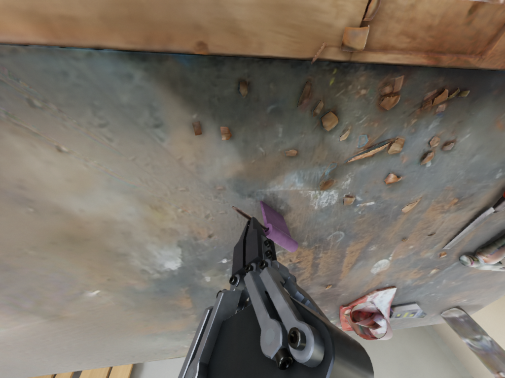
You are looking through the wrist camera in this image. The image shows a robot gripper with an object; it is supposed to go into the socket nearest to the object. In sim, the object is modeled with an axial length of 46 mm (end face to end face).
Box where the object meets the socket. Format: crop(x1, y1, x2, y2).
crop(210, 180, 310, 280)
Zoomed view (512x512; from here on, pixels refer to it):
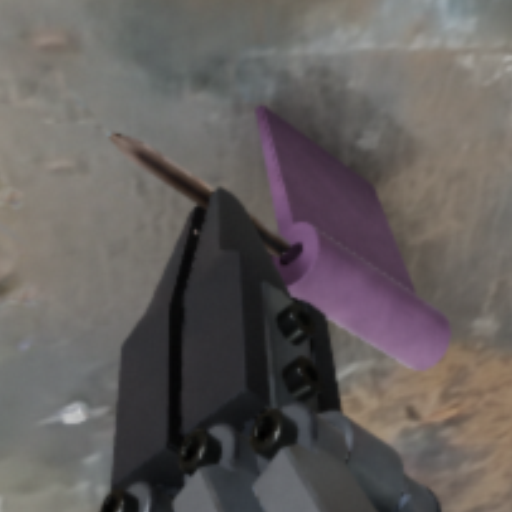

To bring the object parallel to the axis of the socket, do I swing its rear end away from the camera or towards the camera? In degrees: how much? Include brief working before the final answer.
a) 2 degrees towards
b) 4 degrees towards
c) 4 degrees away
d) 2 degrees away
Leading end at [284, 250]
30 mm back along its center line: [174, 177]
If it were straight, that would be at [176, 181]
The difference has a component of 5.0 px away from the camera
At about 2.53 px/mm, that's 5.0 / 2.53 = 2.0 mm
Its rear end leans asin(2.0 / 30) = 4° that way, so its leading end points towards the camera
Final answer: b

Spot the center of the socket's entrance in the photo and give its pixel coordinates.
[291, 254]

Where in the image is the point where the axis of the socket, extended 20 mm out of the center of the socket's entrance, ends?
[221, 209]

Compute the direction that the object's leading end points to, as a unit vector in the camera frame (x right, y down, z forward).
[0.74, 0.56, 0.38]

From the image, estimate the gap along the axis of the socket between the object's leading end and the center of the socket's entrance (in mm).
0.2 mm

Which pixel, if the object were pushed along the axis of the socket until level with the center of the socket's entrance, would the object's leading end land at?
[284, 250]

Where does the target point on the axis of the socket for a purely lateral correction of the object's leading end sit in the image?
[290, 253]
